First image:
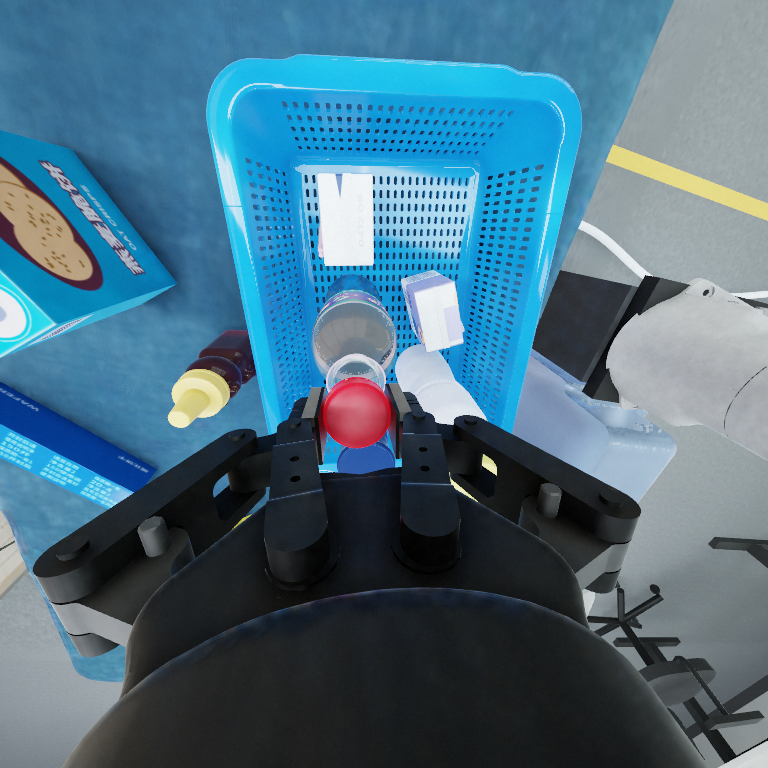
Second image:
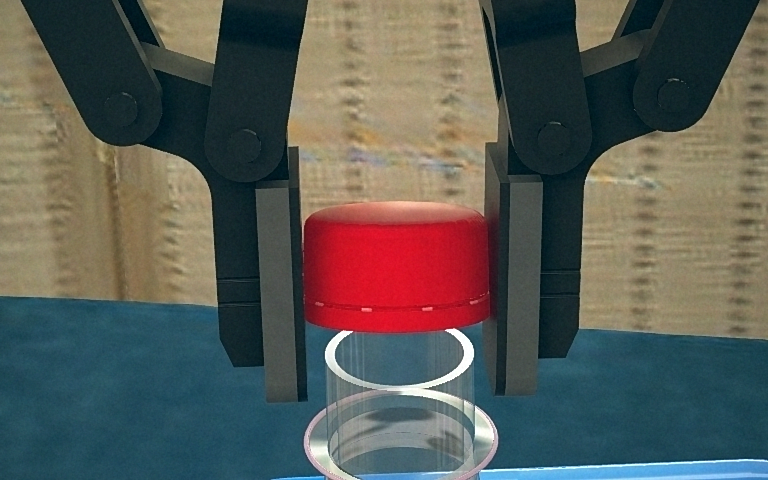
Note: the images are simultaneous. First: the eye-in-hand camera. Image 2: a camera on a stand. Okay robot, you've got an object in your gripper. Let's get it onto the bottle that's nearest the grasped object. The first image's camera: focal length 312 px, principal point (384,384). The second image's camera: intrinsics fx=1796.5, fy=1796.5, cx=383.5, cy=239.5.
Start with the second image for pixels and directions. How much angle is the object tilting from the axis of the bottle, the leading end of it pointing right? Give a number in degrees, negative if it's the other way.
-0.5
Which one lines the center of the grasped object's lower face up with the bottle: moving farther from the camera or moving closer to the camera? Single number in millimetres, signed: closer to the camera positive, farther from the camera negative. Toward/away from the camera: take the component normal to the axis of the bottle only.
-1.2
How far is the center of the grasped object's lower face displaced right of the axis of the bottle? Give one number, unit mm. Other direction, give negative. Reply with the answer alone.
-0.3
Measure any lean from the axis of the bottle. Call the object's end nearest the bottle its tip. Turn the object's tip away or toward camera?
away
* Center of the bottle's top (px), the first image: (356,397)
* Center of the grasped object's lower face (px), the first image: (356,407)
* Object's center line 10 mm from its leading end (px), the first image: (357,413)
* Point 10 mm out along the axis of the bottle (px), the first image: (357,408)
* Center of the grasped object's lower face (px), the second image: (396,315)
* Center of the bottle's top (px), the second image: (399,352)
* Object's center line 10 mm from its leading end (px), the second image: (395,254)
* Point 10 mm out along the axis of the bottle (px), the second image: (398,299)
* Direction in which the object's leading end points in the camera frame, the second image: [0.01, 0.99, 0.14]
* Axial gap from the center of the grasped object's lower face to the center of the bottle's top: 7.7 mm
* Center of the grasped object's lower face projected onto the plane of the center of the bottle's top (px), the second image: (397,356)
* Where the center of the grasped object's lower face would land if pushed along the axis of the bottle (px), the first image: (356,400)
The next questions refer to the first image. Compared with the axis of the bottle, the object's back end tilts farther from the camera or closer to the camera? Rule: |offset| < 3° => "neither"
Closer
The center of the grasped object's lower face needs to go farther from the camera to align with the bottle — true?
No
